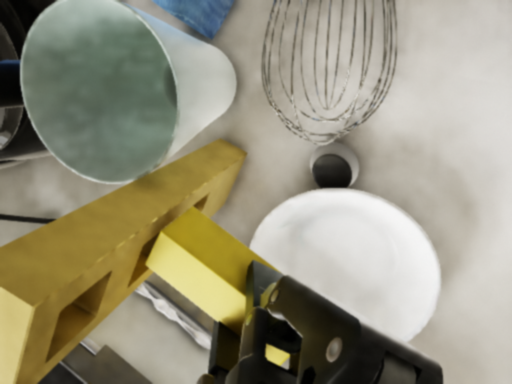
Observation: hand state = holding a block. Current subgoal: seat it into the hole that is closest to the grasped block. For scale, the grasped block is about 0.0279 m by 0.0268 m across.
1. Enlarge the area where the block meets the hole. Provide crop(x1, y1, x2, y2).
crop(60, 100, 280, 320)
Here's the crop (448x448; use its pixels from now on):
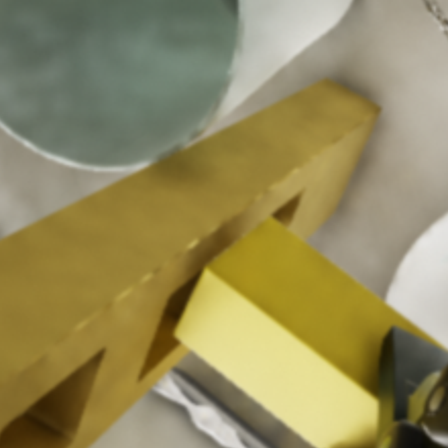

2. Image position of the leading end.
[221, 273]

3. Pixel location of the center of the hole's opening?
[184, 313]

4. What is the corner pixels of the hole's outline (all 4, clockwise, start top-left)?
[169, 295], [229, 247], [196, 328], [135, 385]

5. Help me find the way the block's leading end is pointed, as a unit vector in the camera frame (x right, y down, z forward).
[-0.80, -0.59, 0.11]

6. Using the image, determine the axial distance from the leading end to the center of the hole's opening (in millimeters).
3.5

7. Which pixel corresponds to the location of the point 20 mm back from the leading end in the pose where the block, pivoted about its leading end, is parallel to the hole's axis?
[290, 312]

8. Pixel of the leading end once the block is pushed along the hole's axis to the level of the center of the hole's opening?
[209, 266]

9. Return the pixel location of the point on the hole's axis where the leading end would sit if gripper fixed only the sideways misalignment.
[196, 320]

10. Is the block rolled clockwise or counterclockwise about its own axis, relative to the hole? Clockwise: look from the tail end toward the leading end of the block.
Counterclockwise

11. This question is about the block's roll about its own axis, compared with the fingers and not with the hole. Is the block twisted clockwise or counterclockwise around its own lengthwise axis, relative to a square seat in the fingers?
Counterclockwise

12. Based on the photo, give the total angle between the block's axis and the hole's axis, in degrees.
7
